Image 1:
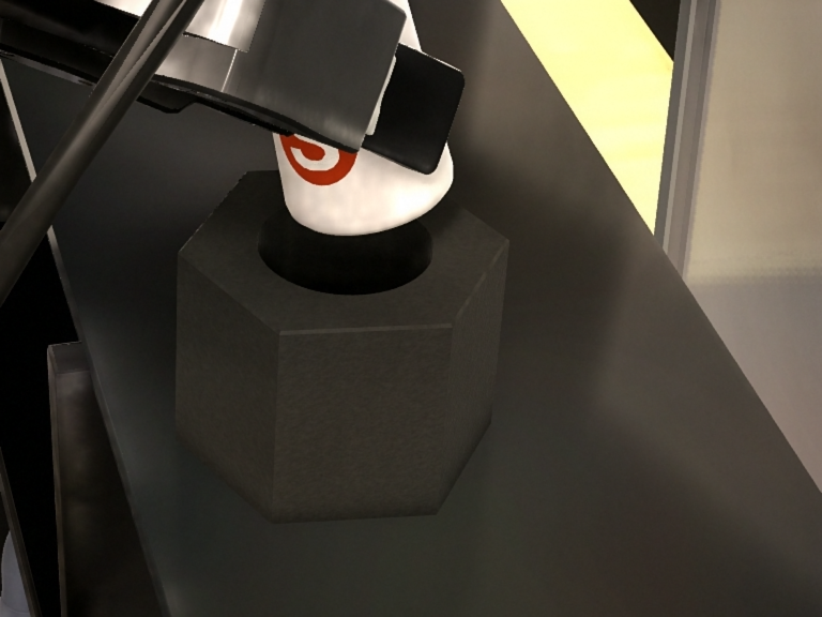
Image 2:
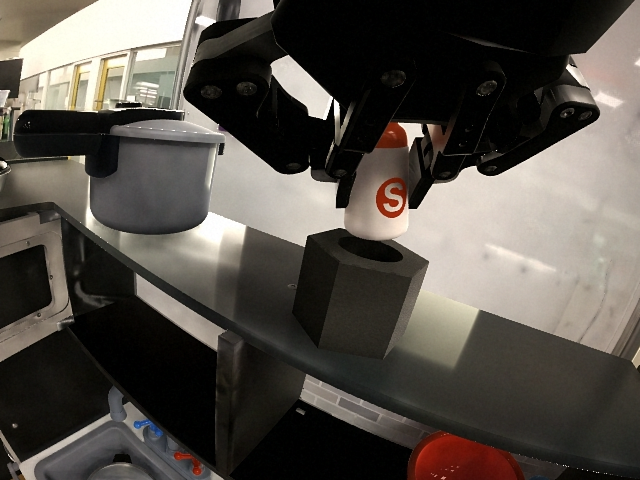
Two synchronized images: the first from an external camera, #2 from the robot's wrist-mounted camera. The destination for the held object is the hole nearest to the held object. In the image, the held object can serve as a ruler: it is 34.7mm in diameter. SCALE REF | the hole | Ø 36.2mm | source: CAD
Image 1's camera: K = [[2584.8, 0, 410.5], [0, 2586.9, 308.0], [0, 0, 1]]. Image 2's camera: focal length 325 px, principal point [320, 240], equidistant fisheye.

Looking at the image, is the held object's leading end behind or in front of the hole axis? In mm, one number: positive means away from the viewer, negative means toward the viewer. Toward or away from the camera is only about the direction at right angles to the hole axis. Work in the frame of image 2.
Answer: 5.7

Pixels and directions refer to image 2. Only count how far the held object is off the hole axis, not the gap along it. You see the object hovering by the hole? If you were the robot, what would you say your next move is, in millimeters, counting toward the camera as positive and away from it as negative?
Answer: +5.7 mm

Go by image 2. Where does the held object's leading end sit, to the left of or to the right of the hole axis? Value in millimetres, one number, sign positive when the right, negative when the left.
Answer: 0.0

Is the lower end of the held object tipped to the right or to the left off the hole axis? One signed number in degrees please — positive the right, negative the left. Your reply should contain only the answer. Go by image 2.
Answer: 11

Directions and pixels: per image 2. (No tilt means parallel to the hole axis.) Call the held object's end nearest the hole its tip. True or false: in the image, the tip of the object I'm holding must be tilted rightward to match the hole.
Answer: False

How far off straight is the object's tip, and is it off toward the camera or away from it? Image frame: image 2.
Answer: 11°, away from the camera
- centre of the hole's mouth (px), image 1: [345, 244]
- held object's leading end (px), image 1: [372, 198]
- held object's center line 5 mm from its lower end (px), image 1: [367, 176]
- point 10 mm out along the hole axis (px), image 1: [347, 203]
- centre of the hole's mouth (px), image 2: [370, 248]
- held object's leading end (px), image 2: [375, 228]
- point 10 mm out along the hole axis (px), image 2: [375, 230]
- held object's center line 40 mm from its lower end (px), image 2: [378, 155]
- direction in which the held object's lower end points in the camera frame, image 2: [0.03, 0.90, 0.43]
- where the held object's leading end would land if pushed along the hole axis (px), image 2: [371, 245]
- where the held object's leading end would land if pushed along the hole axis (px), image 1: [370, 238]

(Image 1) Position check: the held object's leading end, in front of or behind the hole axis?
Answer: behind

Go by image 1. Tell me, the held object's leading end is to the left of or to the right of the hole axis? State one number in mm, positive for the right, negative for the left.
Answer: 5.0

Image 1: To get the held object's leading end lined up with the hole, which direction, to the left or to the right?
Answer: left

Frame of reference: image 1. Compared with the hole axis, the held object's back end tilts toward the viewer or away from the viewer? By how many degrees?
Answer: away, 4 deg

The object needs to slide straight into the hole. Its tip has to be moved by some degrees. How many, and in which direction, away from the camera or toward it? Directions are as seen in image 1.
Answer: 4 degrees, away from the camera.
